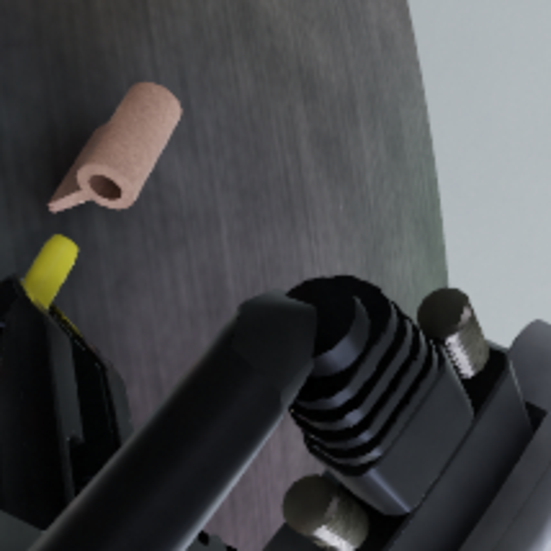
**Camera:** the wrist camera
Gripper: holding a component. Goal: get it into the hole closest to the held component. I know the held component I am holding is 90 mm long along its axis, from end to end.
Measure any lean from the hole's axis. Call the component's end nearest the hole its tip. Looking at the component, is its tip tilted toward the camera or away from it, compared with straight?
toward

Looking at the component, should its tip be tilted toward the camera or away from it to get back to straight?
away

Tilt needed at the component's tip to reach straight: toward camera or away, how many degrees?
Away, 10.5°

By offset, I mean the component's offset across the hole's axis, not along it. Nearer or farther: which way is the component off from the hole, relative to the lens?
Nearer

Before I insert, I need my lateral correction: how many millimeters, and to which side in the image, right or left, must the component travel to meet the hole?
1 mm, right

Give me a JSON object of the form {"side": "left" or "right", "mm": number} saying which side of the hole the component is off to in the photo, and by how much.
{"side": "left", "mm": 1}

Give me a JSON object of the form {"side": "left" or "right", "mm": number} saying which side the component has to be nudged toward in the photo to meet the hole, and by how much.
{"side": "right", "mm": 1}
